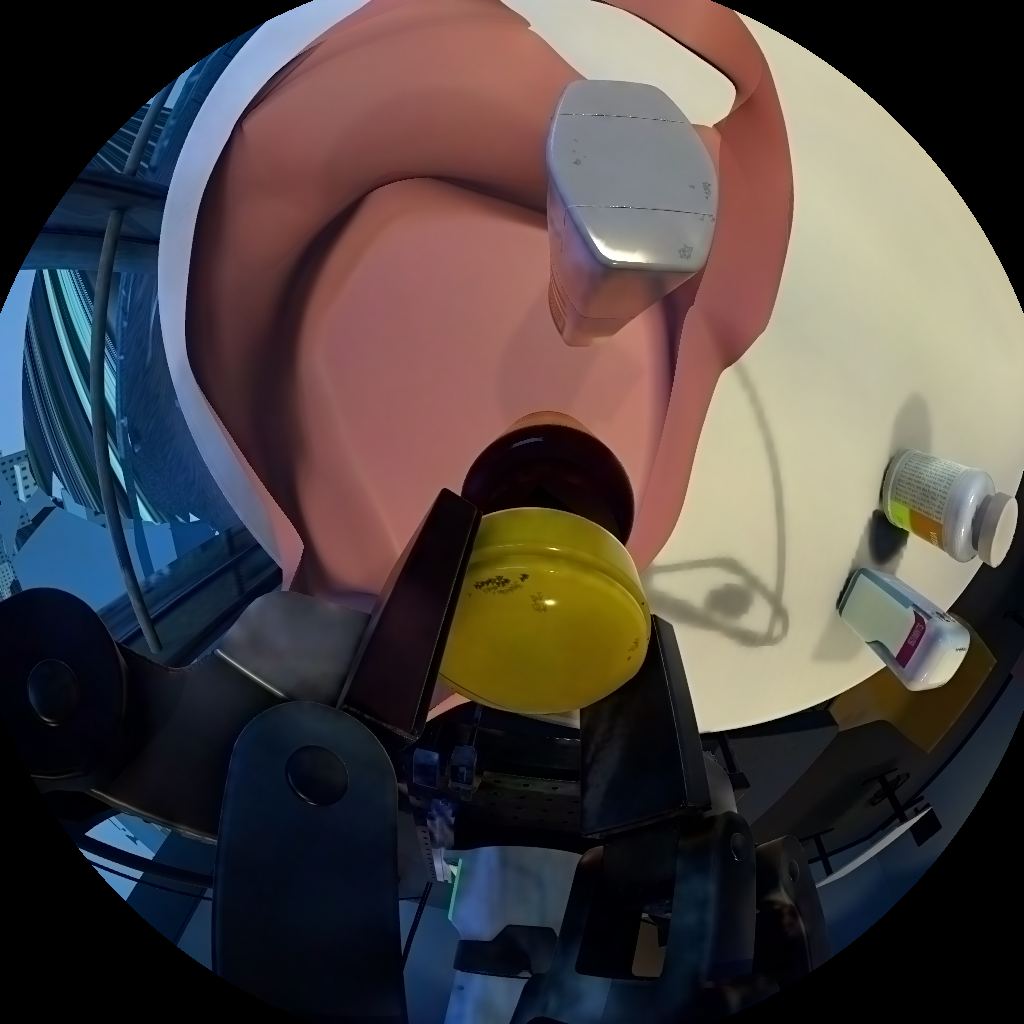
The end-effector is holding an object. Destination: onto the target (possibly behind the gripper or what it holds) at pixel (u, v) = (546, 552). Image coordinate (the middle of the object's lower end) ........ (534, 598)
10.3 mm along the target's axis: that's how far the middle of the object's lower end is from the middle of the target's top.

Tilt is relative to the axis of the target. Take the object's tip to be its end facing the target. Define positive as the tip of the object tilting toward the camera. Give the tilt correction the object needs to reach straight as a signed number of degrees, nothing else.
-13
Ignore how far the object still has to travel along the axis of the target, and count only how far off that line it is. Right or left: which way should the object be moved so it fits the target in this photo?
right
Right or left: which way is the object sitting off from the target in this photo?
left
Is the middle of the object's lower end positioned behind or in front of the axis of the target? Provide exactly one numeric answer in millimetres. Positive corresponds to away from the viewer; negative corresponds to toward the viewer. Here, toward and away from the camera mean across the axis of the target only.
5
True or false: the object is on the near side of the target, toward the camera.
False
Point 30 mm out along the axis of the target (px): (544, 639)
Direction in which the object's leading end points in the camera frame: [0.10, -0.51, 0.86]
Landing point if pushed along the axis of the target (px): (535, 573)
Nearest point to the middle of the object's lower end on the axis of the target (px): (546, 575)
